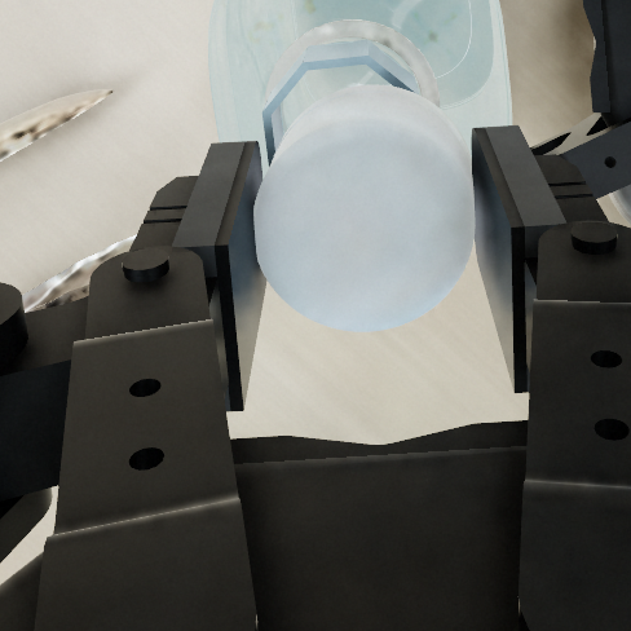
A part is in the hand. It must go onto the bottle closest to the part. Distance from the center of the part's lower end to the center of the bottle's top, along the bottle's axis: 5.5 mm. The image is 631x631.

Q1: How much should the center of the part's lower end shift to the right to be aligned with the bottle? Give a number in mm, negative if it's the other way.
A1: -4.5

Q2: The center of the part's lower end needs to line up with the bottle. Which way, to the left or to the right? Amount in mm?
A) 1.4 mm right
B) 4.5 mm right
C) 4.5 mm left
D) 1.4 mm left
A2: C

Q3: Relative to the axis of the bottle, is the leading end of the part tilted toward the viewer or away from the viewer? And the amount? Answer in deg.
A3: 2.3° toward

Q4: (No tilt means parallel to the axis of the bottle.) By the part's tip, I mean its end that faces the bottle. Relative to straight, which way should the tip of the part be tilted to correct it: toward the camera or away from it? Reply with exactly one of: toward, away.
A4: away

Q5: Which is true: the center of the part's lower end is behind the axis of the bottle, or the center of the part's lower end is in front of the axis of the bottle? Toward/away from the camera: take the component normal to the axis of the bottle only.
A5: behind

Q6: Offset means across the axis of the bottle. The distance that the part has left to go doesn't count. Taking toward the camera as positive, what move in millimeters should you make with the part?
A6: 6.1 mm
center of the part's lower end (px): x=372, y=182
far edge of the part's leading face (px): x=371, y=277
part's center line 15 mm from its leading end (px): x=374, y=216
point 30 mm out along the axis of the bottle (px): x=341, y=191
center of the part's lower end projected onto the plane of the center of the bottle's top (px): x=372, y=172
